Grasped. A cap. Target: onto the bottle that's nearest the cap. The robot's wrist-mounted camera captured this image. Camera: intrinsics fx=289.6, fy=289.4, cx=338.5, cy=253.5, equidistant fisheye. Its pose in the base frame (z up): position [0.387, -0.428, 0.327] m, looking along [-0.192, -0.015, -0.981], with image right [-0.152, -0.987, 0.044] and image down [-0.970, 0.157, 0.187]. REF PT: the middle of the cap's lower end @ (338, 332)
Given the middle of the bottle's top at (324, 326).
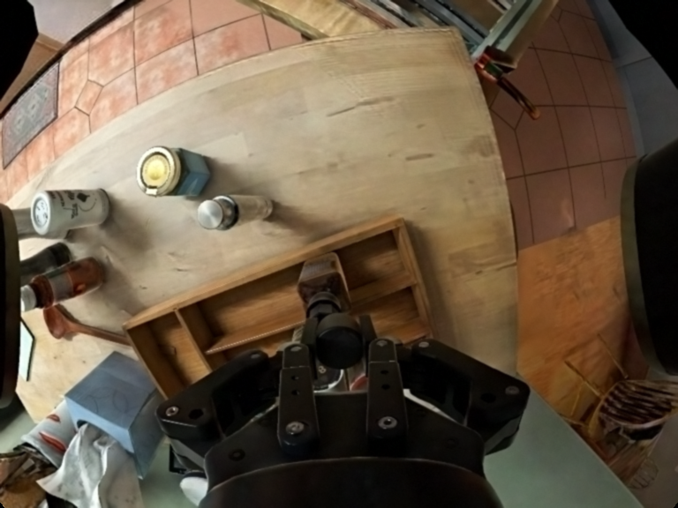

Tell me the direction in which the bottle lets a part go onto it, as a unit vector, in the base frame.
[0.00, 0.00, -1.00]

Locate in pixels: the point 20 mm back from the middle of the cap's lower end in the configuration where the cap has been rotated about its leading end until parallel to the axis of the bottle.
(340, 349)

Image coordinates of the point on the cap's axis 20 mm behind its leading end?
(339, 349)

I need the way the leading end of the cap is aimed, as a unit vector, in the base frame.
[-0.01, -0.02, -1.00]

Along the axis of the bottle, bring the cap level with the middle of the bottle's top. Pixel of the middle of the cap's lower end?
(337, 321)

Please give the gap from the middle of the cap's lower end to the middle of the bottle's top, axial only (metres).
0.0172 m

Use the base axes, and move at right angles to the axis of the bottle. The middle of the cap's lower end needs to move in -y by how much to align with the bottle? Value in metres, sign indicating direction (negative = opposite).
-0.0093

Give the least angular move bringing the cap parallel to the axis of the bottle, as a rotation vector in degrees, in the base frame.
[1, 0, 0]

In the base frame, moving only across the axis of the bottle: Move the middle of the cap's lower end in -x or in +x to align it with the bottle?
-x

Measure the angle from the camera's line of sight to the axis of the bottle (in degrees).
25.2°

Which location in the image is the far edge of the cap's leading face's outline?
(339, 351)

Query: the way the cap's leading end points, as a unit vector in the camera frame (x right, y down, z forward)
[-0.03, -0.18, 0.98]

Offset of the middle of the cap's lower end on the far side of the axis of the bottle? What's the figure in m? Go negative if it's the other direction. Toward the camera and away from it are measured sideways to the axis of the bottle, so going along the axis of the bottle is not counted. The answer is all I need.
-0.0038

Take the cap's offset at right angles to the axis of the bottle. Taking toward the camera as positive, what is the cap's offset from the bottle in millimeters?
3.8 mm

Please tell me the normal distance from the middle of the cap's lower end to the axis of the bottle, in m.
0.0097 m
